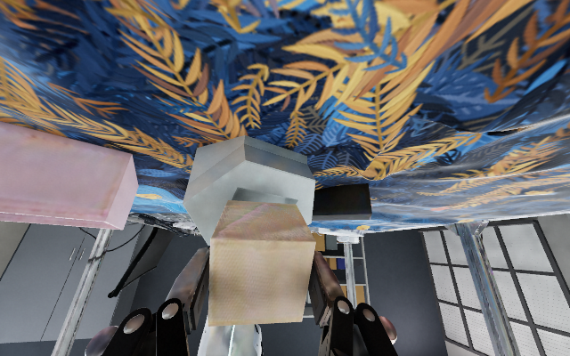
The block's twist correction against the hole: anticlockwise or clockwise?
The twist correction is clockwise.
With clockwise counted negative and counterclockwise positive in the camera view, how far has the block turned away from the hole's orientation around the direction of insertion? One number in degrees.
+16°
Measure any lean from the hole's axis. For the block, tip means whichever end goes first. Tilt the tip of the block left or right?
Left
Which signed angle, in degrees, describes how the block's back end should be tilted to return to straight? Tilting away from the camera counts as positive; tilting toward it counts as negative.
+26°
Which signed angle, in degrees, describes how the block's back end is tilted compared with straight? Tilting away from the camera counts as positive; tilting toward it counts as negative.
-26°
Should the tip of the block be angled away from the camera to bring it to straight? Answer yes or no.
no
